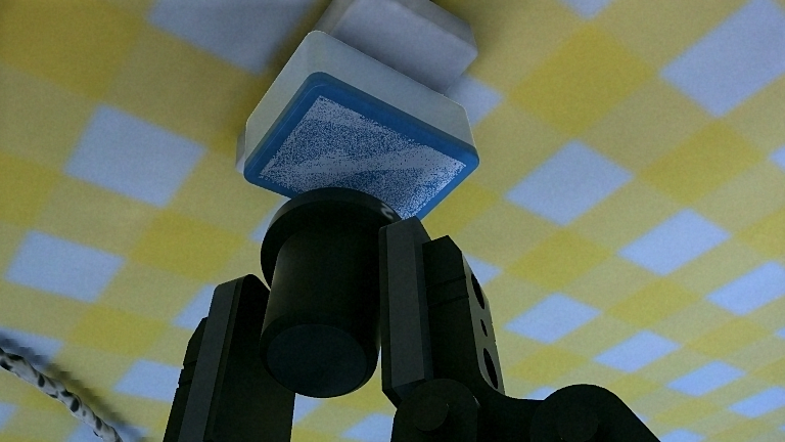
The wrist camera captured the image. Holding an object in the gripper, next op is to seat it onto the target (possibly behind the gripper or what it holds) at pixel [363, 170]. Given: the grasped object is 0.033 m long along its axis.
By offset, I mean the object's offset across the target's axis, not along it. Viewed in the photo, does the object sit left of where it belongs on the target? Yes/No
Yes
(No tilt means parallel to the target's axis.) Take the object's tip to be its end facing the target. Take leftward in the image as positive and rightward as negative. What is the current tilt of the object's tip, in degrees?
-9°
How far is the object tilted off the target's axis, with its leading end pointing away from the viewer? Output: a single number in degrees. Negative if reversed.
17
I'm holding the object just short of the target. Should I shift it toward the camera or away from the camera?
I should shift it toward the camera.
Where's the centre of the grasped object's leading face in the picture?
(340, 248)
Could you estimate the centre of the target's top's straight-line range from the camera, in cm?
14.5 cm
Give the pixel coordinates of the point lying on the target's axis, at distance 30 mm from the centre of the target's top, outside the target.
(376, 286)
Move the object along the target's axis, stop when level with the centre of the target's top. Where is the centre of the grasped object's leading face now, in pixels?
(337, 200)
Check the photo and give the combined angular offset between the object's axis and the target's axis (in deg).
19
